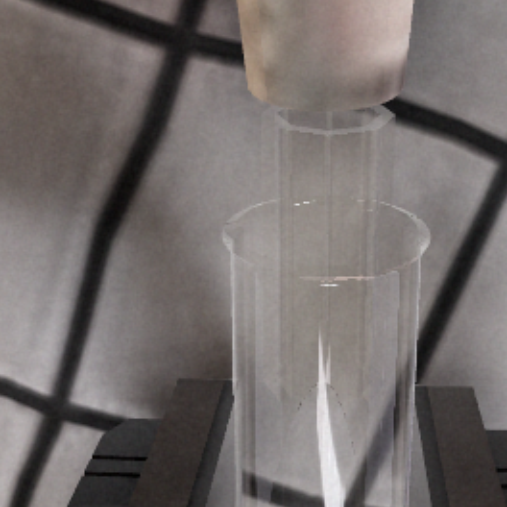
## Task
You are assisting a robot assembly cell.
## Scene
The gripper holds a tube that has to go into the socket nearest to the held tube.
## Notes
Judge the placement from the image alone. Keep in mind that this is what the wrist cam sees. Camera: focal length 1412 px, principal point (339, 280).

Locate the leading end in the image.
(328, 113)

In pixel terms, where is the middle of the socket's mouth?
(325, 87)

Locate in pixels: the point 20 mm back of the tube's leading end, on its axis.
(325, 300)

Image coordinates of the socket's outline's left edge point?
(255, 88)

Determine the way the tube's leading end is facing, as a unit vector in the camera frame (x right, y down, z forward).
[0.02, -0.91, -0.42]

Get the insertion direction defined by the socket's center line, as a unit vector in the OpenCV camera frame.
[0.00, -0.90, -0.44]

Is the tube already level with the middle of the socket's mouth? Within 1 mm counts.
no

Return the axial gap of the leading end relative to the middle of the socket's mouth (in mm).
3.2

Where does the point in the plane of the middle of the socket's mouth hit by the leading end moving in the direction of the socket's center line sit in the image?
(328, 82)

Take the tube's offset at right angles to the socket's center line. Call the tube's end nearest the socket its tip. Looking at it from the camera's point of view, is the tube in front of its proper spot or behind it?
behind

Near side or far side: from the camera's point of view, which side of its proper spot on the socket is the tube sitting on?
Far side

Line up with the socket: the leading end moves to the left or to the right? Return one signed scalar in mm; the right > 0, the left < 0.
-0.2

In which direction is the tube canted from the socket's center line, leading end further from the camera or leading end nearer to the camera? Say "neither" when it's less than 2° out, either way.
neither

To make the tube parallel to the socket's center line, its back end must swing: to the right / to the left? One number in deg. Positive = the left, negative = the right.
-1
